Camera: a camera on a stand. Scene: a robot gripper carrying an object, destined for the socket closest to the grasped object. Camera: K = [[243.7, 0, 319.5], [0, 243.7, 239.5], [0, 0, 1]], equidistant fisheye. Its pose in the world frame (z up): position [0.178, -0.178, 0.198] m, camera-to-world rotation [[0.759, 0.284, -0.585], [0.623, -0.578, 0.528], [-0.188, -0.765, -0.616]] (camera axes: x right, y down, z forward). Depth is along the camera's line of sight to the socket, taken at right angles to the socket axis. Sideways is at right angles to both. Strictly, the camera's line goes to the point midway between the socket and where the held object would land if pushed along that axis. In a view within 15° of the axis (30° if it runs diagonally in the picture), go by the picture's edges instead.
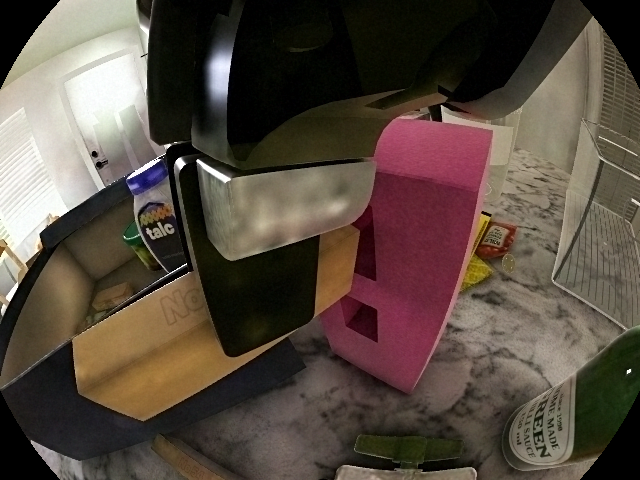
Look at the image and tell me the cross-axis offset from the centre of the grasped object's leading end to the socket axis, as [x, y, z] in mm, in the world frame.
[-0.1, 0.0, 0.1]
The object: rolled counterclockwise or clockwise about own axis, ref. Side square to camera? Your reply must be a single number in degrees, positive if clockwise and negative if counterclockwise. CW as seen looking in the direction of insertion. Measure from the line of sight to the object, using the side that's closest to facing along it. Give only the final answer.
-35
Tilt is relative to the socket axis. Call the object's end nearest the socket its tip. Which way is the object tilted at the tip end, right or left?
Right
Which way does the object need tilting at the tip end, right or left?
Left
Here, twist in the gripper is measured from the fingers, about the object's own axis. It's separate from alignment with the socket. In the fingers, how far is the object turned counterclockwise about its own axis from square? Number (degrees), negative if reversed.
-9
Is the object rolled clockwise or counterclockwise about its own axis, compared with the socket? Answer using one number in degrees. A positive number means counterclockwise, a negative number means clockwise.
-10
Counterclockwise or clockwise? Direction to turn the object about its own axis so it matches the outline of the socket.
Counterclockwise
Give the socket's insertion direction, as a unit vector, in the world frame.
[0.00, 1.00, 0.00]
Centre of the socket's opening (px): [348, 239]
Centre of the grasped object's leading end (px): [338, 250]
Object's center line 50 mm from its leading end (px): [182, 343]
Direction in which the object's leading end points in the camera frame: [0.76, -0.43, 0.49]
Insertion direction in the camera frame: [0.62, -0.58, 0.53]
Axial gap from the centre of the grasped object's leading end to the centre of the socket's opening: 5.6 mm
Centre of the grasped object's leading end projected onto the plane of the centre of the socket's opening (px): [348, 239]
